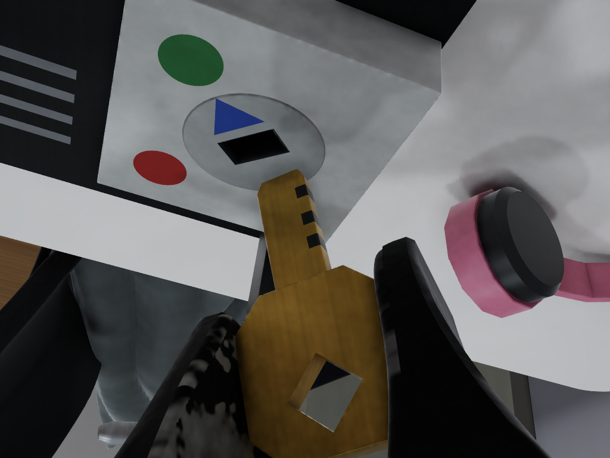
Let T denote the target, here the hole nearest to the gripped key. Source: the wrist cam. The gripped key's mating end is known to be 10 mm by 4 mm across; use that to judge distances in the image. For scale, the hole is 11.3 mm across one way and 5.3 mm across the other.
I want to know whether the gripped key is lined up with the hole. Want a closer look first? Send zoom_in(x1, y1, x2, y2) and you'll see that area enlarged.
zoom_in(150, 20, 440, 310)
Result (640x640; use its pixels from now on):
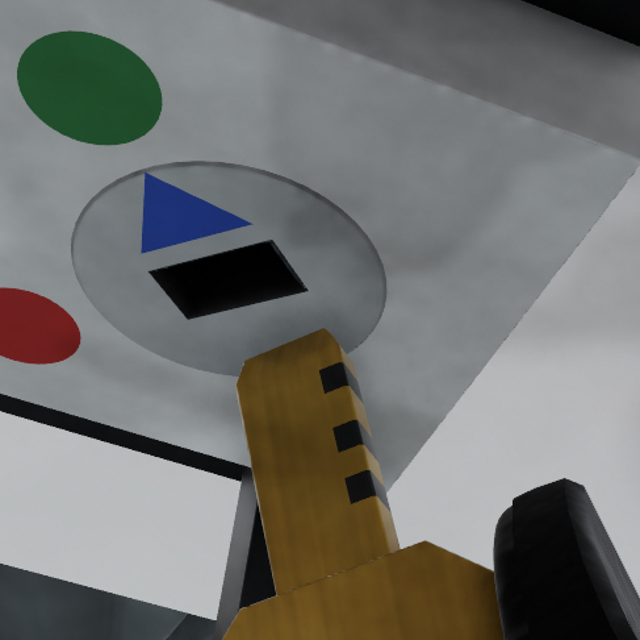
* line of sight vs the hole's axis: 50°
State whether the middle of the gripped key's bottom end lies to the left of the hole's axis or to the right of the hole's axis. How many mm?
right, 6 mm
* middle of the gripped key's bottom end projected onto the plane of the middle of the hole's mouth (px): (301,269)
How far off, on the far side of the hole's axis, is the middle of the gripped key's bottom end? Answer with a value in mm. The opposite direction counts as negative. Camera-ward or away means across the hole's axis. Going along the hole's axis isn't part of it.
-4
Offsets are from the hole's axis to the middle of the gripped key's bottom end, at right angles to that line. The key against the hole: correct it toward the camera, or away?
away
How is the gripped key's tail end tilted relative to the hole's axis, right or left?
right
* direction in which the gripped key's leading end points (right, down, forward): [-0.20, -0.83, 0.52]
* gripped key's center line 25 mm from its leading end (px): (344,596)
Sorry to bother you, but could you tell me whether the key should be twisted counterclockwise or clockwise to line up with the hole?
Counterclockwise
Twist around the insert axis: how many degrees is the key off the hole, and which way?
4°, clockwise
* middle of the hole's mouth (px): (228,281)
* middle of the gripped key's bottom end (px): (288,348)
